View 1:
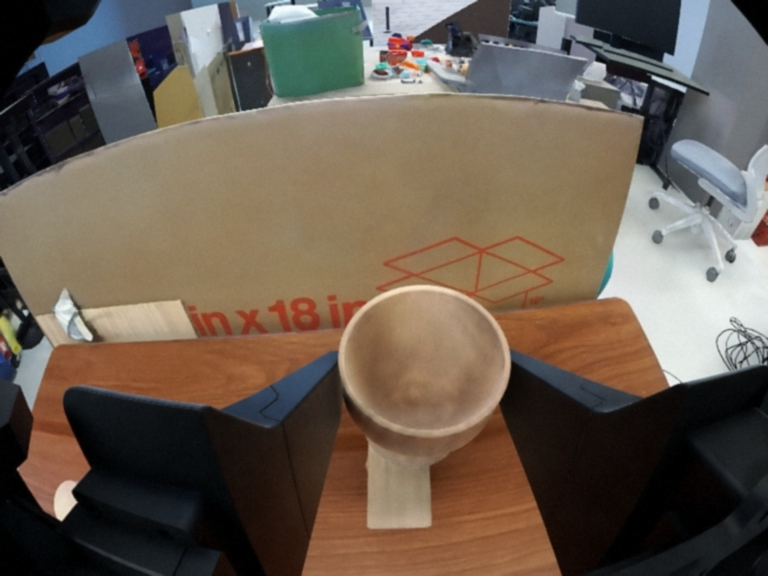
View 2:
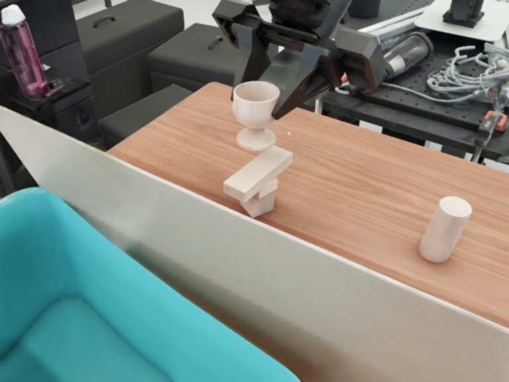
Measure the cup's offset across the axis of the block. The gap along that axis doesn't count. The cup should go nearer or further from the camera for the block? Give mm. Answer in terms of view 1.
Further, 1 mm.
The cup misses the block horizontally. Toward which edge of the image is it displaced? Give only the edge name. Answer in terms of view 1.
right
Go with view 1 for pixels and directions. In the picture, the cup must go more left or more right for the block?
More left
